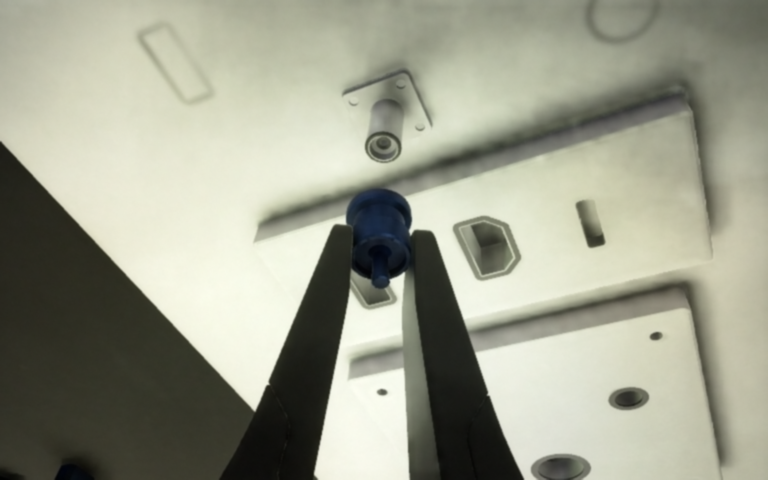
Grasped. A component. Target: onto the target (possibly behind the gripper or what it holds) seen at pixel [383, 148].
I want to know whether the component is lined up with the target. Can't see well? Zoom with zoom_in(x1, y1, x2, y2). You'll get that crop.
zoom_in(280, 110, 530, 360)
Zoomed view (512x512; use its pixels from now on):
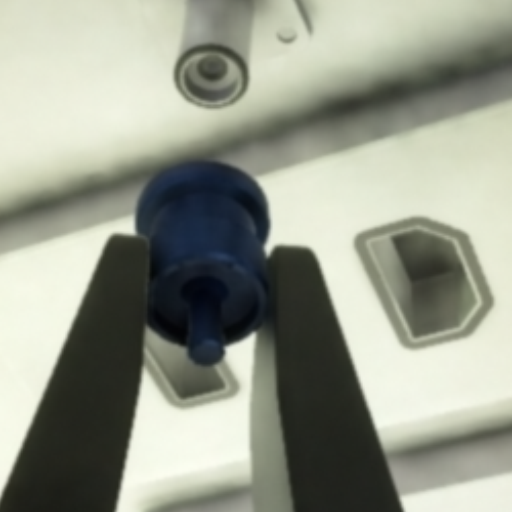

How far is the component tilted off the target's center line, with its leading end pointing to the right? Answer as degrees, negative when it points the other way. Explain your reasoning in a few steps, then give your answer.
Leading end at (202, 211)
20 mm back along its center line: (205, 341)
If it were straight, that would be at (187, 341)
The difference has a component of 18.6 px to the right
At about 10.36 px/mm, that's 18.6 / 10.36 = 1.8 mm
Its tail end leans asin(1.8 / 20) = 5° that way, so its leading end points to the left
=> -5

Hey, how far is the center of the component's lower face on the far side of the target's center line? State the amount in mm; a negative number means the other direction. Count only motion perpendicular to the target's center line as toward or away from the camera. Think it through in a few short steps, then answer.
Leading end at (202, 211), target at (211, 79)
Gap along the axis ≈ 12.7 mm
Pushed straight on, it lands at (210, 142)
Its miss has a component of 62.8 px further from the camera
Scale that way ≈ 7.32 px/mm
Offset = 62.8 / 7.32 = 8.6 mm
=> +8.6
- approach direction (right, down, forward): [0.07, -0.66, 0.75]
